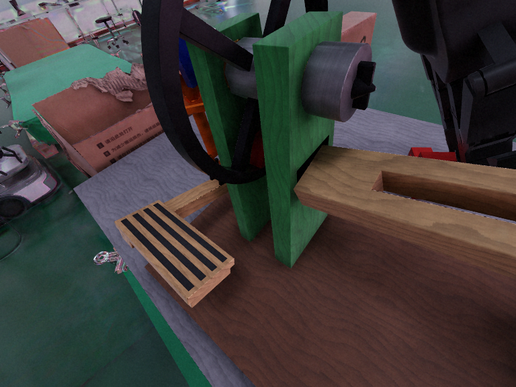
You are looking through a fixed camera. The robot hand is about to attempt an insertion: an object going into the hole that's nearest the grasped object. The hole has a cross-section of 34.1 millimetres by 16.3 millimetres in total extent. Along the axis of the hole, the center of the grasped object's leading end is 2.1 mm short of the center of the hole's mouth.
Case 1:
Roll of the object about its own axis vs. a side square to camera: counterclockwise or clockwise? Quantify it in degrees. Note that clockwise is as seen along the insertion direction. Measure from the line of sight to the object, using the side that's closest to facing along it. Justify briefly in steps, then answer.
Across its leading end, its midline runs from (296, 197) to (325, 153)
Square to the camera, that would run from (304, 202) to (319, 145)
So it's rolled about 33° clockwise
=> 33° clockwise

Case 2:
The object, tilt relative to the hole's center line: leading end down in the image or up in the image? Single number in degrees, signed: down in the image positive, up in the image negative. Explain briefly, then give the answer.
Leading end at (311, 174)
50 mm back along its center line: (410, 197)
If it were straight, that would be at (406, 211)
The difference has a component of 14.3 px up in the image
At about 2.25 px/mm, that's 14.3 / 2.25 = 6.4 mm
Its back end leans asin(6.4 / 50) = 7° that way, so its leading end points down in the image
=> 7

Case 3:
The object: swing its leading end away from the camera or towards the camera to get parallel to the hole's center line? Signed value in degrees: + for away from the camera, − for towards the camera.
-10

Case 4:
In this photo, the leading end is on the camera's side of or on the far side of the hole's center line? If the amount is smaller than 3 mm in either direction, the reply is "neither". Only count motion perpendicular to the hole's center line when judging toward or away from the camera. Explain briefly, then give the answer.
Leading end at (311, 174), hole at (313, 163)
Gap along the axis ≈ 2.1 mm
Pushed straight in, it lands at (308, 173)
Its miss has a component of 0.9 px towards the camera
Scale that way ≈ 0.6 px/mm
Offset = 0.9 / 0.6 = 1.5 mm
=> neither

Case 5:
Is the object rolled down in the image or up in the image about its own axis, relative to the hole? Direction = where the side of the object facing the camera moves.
Down

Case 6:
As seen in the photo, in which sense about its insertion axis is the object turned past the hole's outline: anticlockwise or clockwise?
anticlockwise

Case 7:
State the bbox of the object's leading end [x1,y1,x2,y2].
[292, 143, 328, 205]

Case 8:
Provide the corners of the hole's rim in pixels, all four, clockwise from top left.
(328, 135), (326, 157), (298, 191), (297, 170)
